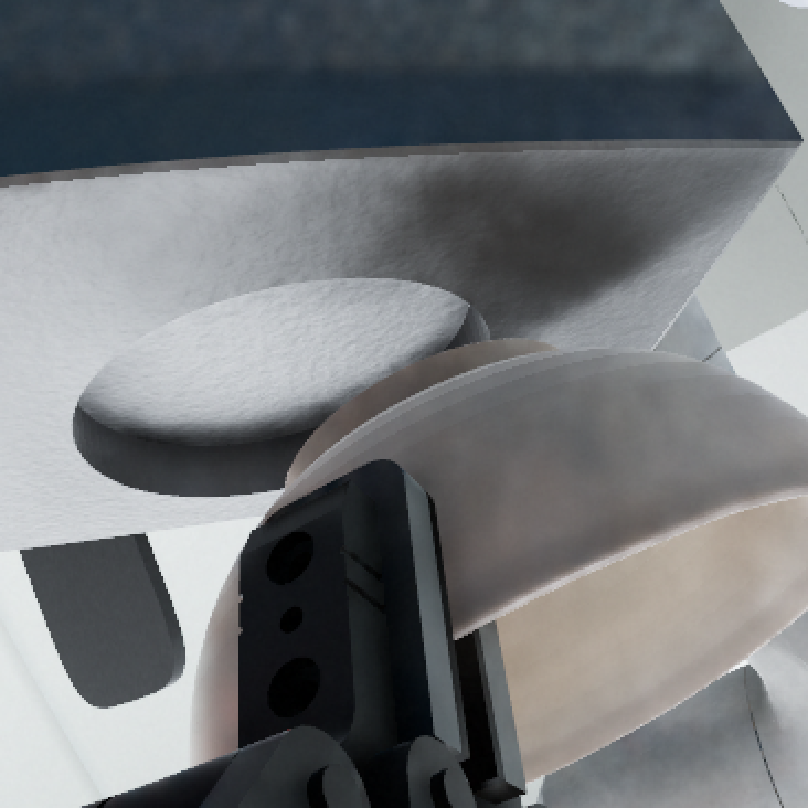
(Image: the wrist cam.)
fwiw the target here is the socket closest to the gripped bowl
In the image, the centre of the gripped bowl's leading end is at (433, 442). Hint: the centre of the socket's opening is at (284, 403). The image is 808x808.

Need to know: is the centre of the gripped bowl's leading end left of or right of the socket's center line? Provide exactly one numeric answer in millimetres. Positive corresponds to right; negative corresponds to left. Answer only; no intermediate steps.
24.4

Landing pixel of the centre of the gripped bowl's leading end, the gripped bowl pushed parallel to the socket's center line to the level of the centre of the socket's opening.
(408, 359)

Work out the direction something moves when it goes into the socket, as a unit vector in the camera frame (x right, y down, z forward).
[-0.24, -0.87, 0.43]

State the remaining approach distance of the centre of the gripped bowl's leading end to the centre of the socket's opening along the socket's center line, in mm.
17.4 mm

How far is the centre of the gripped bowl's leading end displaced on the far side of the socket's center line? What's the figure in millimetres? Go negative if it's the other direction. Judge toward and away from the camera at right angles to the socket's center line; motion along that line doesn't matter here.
-4.1

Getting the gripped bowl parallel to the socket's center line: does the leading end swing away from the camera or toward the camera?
toward

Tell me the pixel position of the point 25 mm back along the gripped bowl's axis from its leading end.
(493, 559)

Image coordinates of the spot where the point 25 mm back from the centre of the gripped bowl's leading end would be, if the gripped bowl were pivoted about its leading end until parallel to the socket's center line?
(471, 571)

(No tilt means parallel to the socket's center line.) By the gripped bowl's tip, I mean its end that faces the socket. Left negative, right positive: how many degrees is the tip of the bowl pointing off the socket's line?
-9°

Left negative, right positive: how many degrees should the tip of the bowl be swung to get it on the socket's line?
9°

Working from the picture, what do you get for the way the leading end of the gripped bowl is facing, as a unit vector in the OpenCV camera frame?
[-0.38, -0.78, 0.50]
